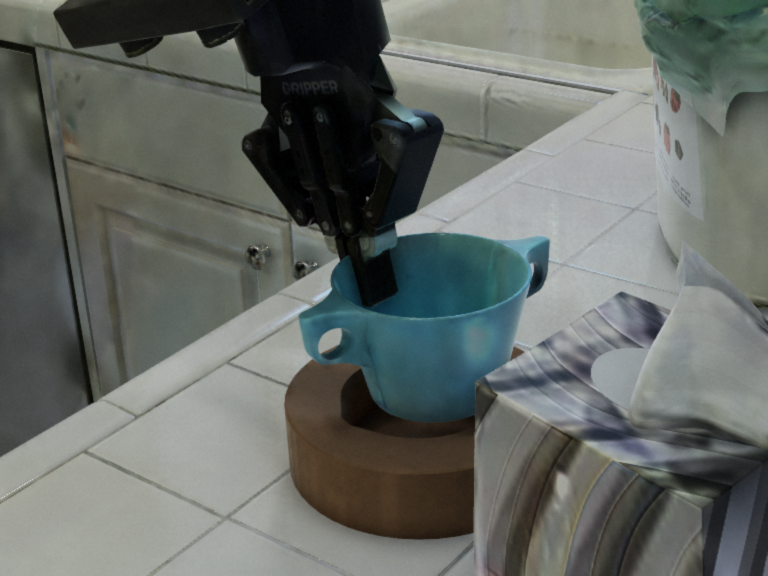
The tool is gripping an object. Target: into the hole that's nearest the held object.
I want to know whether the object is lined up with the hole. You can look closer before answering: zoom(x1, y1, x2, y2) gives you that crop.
zoom(300, 200, 620, 520)
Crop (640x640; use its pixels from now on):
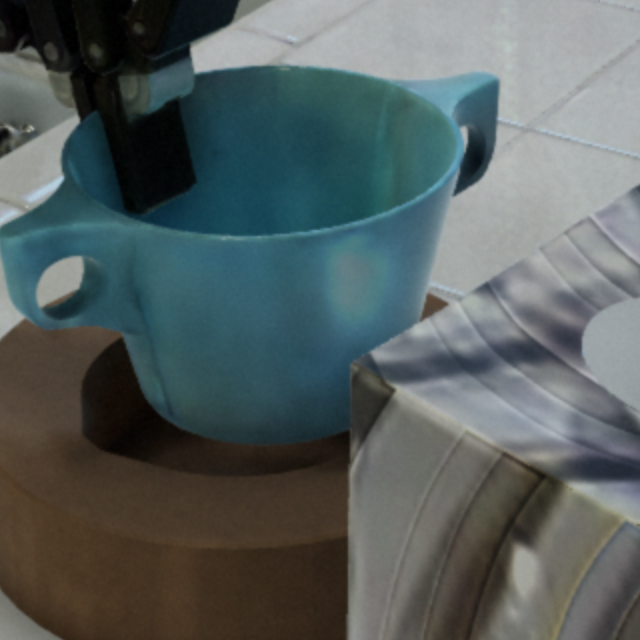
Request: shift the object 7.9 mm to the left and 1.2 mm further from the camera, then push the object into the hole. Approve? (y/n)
Yes. It's already straight, so go ahead.
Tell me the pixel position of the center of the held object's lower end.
(272, 378)
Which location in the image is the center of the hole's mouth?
(241, 386)
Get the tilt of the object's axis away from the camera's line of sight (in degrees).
59°
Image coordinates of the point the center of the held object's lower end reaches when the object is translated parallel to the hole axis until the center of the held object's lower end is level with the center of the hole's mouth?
(272, 388)
